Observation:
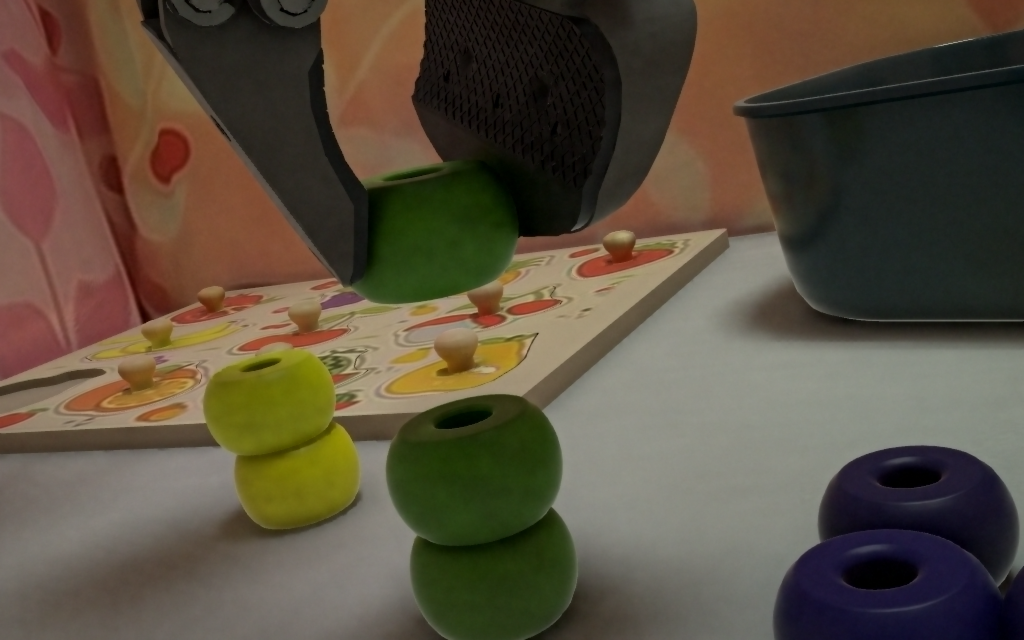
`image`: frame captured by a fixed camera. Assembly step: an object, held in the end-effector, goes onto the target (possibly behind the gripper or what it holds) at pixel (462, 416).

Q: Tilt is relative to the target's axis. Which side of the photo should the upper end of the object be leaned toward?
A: The left.
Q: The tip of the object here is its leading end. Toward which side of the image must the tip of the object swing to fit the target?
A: Right
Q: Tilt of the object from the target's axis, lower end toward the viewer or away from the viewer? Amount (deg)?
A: Away, 2°
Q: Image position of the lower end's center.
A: x=435, y=285
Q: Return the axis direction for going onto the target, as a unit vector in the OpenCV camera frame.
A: [0.21, 0.95, 0.22]
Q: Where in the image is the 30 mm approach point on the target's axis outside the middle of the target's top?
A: x=423, y=249
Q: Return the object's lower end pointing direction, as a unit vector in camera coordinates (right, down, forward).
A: [0.18, 0.95, 0.25]
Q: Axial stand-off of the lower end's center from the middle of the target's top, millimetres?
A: 23.9 mm
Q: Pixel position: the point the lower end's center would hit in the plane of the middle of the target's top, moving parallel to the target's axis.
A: x=466, y=418
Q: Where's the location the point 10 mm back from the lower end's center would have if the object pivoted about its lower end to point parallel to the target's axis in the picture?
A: x=422, y=226
